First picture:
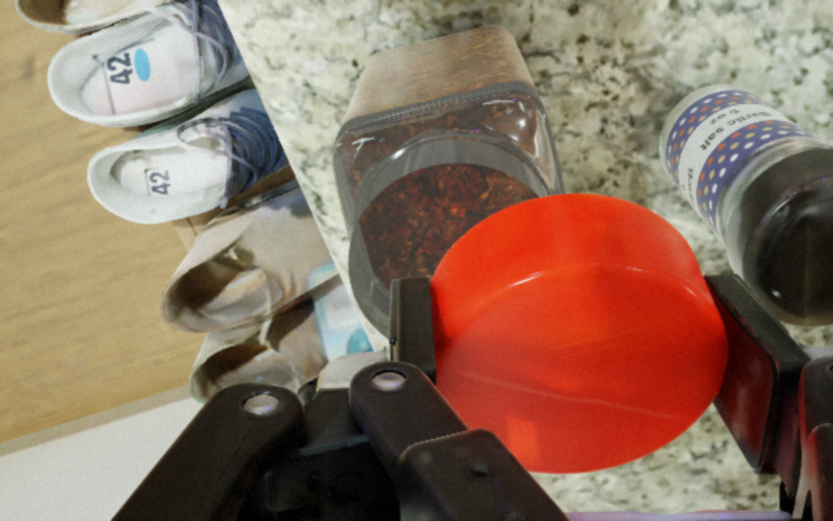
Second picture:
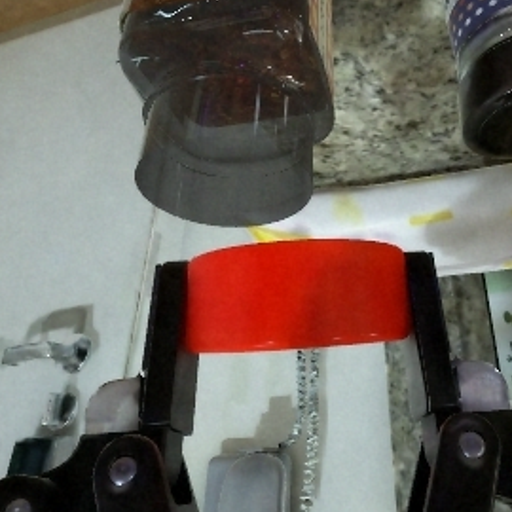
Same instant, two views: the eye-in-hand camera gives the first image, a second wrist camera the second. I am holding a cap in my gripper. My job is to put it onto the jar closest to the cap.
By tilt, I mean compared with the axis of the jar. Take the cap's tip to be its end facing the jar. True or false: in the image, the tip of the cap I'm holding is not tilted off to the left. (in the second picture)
False
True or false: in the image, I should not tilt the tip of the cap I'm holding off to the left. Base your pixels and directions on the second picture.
True
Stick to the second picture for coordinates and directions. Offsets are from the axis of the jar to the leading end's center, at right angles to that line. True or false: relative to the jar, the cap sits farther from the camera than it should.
False
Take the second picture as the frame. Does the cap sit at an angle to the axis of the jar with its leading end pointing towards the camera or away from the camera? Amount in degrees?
13 degrees towards
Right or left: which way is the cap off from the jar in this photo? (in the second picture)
It's off to the right.
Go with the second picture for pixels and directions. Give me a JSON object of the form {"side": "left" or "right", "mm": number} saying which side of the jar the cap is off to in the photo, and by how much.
{"side": "right", "mm": 21}
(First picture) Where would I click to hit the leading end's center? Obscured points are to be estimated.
(560, 305)
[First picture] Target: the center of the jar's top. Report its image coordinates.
(456, 267)
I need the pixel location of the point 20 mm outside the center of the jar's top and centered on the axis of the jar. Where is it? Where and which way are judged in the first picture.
(457, 308)
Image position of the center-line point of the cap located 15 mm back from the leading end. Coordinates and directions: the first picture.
(572, 357)
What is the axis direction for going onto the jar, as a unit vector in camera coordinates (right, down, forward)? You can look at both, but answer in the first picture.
[0.03, -0.42, 0.91]
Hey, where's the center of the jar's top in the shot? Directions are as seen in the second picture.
(226, 189)
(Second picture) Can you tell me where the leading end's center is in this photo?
(297, 258)
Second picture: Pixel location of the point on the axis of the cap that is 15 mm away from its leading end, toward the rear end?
(299, 317)
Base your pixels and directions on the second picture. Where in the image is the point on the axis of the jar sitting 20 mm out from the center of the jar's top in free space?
(220, 253)
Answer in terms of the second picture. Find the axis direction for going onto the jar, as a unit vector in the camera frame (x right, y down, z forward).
[-0.02, -0.87, 0.50]
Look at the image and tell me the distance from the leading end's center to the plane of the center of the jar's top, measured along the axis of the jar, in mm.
23
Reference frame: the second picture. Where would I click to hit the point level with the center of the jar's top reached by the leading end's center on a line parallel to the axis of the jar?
(298, 185)
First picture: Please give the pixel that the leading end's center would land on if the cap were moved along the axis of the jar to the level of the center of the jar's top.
(547, 259)
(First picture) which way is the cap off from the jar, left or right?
right
